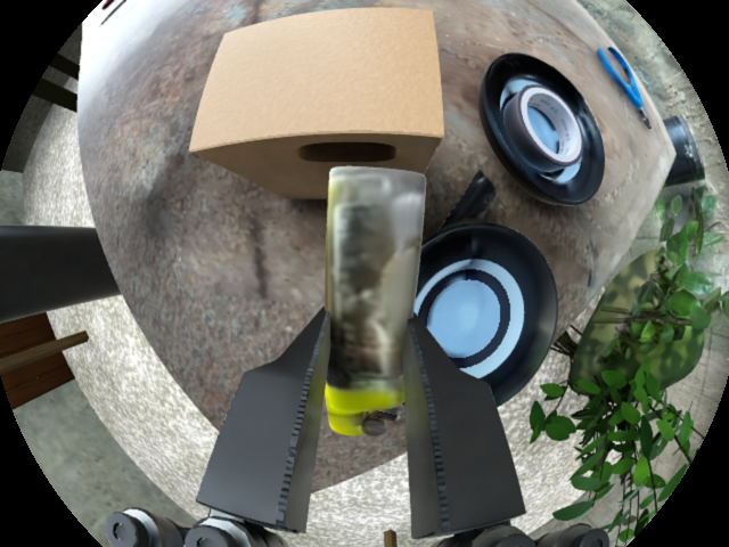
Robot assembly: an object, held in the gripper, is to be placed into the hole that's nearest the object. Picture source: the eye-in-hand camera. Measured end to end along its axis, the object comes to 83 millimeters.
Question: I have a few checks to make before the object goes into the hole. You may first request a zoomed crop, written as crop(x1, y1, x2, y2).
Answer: crop(190, 50, 620, 480)
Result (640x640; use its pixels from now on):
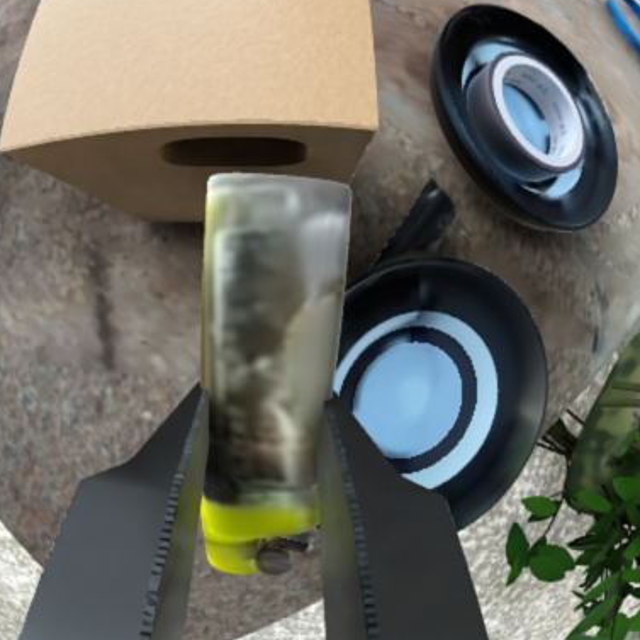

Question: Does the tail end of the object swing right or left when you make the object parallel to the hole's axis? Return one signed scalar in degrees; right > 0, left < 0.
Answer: -0.3

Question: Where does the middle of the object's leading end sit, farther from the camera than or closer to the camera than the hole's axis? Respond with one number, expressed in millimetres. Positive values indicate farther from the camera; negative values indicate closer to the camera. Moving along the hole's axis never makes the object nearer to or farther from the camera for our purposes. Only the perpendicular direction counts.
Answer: -2.6

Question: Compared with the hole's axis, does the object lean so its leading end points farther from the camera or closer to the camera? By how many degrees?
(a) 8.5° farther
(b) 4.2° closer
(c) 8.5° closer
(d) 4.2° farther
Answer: c

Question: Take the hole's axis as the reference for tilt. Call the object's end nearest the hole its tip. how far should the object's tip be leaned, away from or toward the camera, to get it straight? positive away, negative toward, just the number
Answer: +8.5°

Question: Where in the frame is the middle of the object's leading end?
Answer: (278,177)

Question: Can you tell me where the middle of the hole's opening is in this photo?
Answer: (232,153)

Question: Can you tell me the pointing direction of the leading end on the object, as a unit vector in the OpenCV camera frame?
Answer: [0.05, -0.97, -0.23]

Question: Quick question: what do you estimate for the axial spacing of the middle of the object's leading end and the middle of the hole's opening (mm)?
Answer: 5.2

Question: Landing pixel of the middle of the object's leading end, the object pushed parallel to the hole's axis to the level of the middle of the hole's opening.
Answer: (279,150)

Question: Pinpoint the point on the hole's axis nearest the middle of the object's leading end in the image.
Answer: (230,179)
